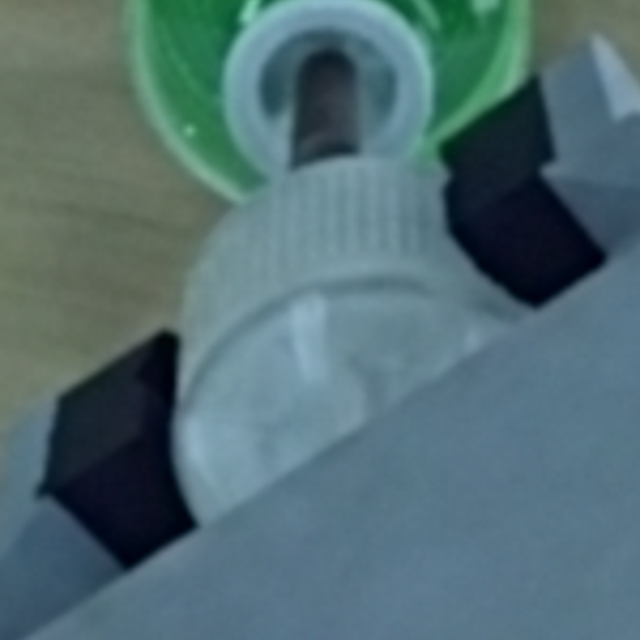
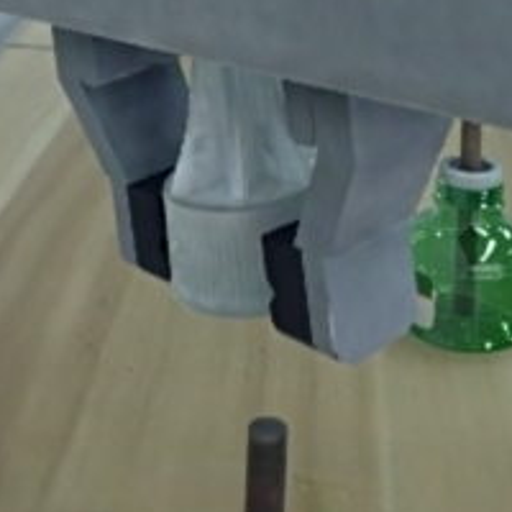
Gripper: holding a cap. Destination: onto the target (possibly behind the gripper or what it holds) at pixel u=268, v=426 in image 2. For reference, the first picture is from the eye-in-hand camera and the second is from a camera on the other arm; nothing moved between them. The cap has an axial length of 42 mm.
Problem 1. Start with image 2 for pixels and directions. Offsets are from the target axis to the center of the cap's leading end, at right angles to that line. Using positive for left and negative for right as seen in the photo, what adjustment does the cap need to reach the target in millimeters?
-2.6 mm
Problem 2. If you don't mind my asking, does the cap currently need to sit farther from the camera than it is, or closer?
farther
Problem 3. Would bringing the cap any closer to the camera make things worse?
Yes
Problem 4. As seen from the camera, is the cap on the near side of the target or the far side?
near
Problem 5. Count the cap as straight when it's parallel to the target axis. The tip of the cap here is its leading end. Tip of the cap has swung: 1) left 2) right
2
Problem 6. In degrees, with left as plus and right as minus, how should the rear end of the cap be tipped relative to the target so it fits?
-9°
